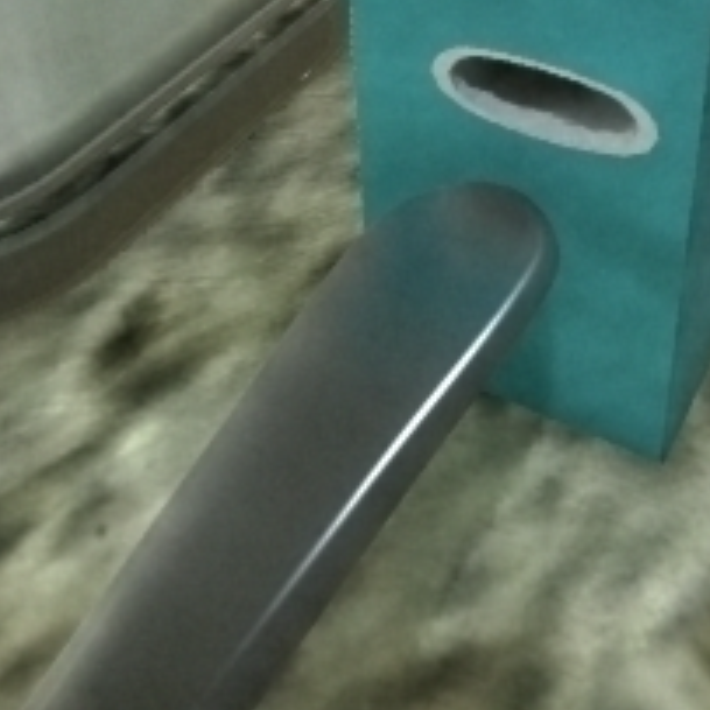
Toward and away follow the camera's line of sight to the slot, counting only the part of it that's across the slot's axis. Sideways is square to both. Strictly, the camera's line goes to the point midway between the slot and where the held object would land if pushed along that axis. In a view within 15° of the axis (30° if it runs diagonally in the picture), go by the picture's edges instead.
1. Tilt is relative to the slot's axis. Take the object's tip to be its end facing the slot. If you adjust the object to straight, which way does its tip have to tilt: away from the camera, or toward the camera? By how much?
Toward the camera, 10 degrees
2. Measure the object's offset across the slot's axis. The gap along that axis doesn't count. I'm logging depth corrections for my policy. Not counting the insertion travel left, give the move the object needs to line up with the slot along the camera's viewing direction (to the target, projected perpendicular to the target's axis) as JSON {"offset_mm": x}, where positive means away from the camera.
{"offset_mm": -8.2}
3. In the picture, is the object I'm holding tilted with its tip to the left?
Yes
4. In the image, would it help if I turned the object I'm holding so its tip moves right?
Yes
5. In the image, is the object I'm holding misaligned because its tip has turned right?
No
